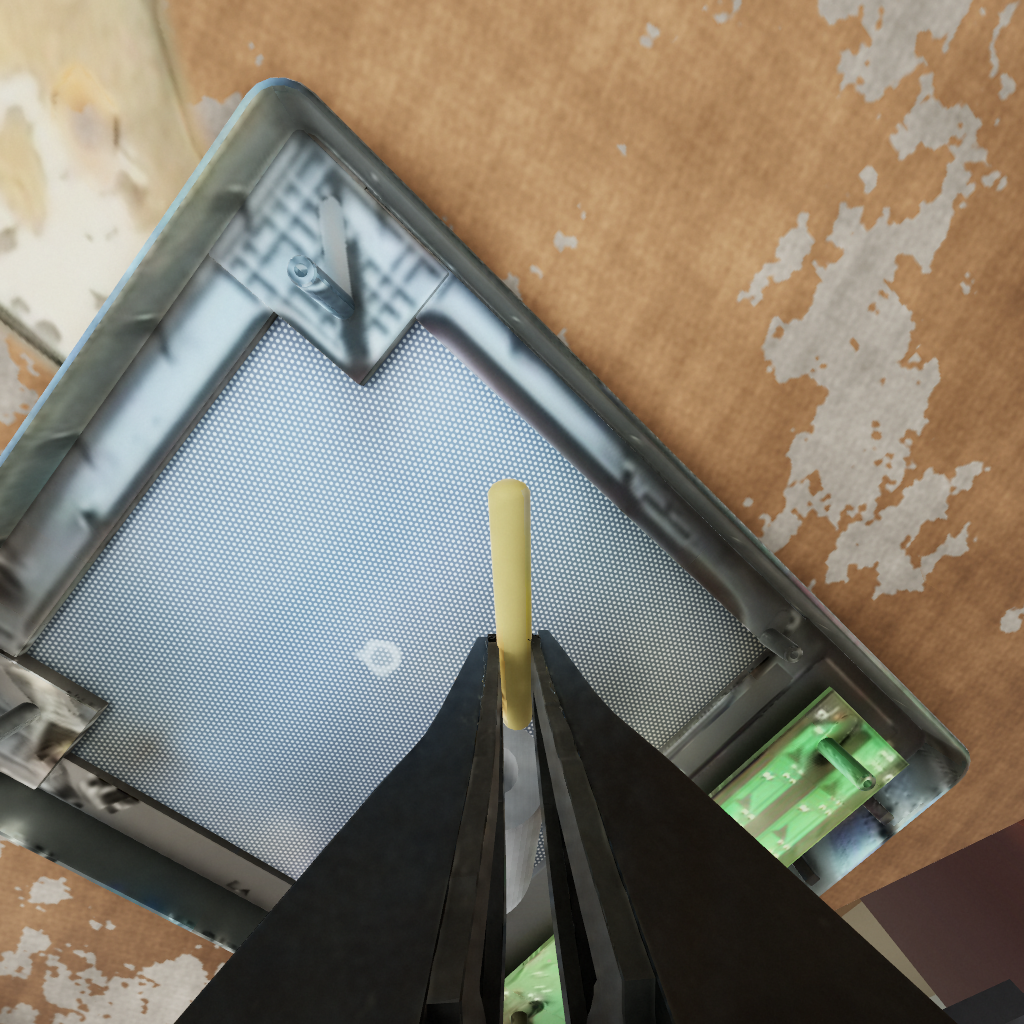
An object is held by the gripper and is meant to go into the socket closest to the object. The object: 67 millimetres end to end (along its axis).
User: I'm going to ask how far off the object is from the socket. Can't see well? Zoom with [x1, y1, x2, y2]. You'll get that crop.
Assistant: [400, 640, 610, 850]
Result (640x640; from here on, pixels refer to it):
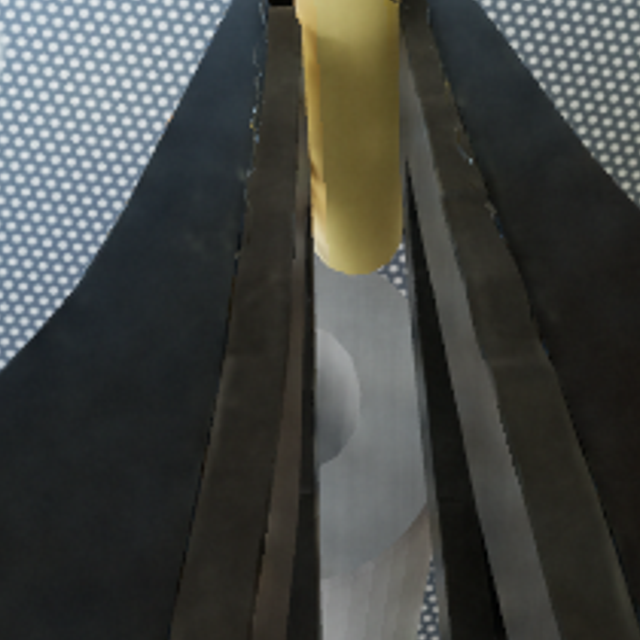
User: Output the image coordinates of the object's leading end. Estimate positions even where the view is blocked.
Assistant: [356, 245]
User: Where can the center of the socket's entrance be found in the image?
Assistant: [290, 393]
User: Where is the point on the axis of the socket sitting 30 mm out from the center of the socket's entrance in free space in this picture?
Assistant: [307, 158]
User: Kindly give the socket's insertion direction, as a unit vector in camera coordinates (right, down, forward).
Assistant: [-0.06, 0.90, 0.43]
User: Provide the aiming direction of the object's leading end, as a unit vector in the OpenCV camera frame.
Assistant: [0.03, 0.90, 0.44]
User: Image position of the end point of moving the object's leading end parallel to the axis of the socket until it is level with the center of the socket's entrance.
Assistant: [344, 359]
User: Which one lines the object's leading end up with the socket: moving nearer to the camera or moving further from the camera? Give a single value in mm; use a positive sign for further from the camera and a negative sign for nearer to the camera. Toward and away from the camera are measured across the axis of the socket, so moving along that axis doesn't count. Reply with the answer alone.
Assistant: -3.5
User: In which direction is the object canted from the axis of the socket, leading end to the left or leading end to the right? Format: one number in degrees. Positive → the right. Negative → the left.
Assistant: 5
